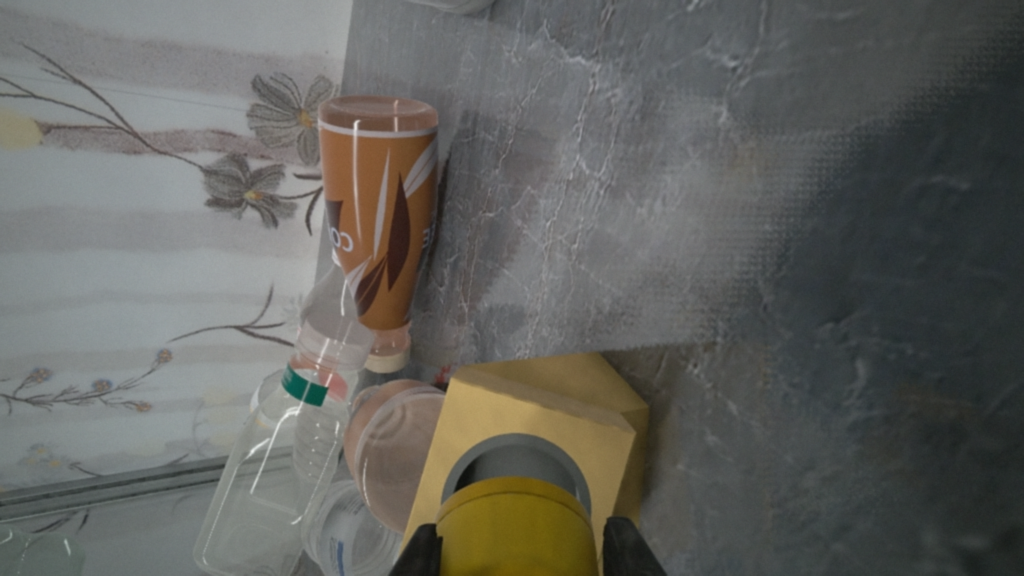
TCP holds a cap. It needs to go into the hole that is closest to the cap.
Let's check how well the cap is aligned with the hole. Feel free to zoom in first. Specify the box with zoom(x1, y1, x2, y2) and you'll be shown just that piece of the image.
zoom(360, 270, 660, 570)
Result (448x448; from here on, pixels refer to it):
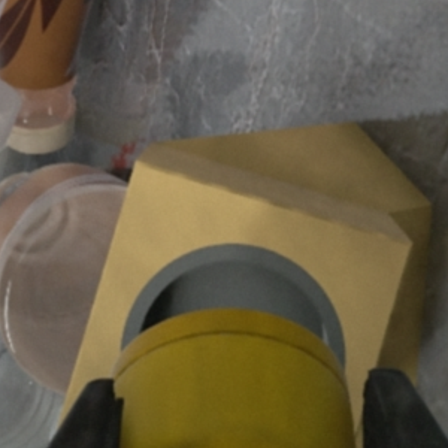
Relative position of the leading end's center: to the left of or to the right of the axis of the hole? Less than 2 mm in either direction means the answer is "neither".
neither
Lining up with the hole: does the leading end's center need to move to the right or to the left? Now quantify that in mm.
right, 0.6 mm
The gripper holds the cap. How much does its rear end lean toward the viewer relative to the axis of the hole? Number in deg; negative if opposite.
-26
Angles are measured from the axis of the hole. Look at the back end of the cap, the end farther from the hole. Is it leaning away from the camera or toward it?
Away
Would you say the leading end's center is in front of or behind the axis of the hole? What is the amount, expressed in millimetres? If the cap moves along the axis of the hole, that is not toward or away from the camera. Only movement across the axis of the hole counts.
in front, 9.7 mm
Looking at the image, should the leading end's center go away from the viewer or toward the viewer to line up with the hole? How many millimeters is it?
away, 9.7 mm
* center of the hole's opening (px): [232, 356]
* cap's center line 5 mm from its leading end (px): [227, 431]
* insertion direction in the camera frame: [0.02, 0.01, 1.00]
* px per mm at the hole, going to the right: 5.8
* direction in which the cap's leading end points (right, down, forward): [0.00, -0.43, 0.90]
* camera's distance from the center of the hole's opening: 14.8 cm
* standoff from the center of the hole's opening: 36.7 mm
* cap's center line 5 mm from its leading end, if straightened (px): [227, 414]
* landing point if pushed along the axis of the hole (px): [231, 299]
